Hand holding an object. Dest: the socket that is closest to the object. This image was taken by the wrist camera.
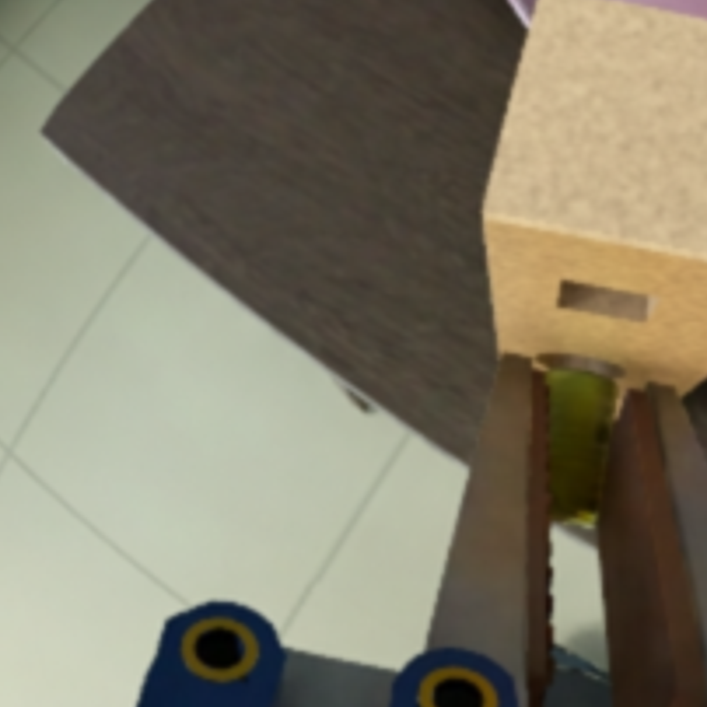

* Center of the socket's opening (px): (581, 366)
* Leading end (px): (580, 376)
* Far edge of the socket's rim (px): (579, 375)
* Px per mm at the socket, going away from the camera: 1.3
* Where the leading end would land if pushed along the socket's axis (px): (582, 363)

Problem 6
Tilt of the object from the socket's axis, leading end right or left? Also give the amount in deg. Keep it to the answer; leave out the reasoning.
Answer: 0°

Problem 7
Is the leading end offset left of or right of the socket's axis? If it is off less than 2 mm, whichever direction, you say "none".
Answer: none

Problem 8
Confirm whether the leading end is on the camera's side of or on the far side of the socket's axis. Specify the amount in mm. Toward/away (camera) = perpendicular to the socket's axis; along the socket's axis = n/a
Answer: Hard to tell from this view: probably between 5.0 mm to the camera's side and 7.0 mm to the far side. I'd look again from closer, or from another side.
